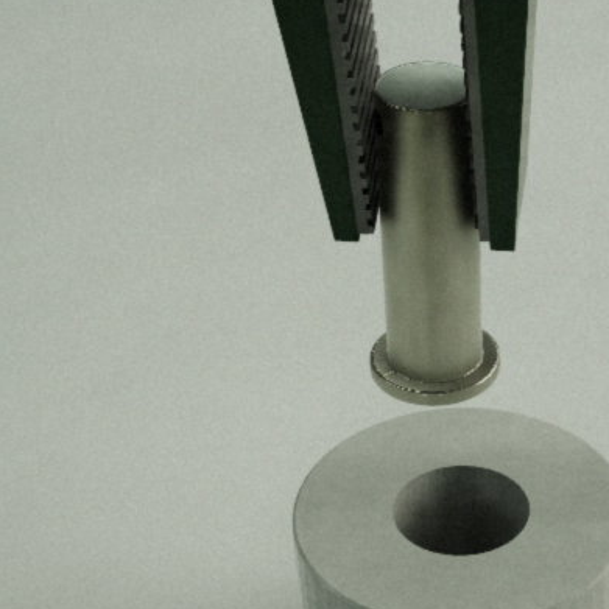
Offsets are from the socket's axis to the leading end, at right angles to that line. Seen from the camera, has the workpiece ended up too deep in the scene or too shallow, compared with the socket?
Too deep
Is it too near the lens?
No
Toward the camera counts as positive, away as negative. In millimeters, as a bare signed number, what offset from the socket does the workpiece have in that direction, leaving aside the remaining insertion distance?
-11
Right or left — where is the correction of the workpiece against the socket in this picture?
Right
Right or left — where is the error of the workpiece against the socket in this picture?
Left
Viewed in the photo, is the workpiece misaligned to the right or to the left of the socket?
Left
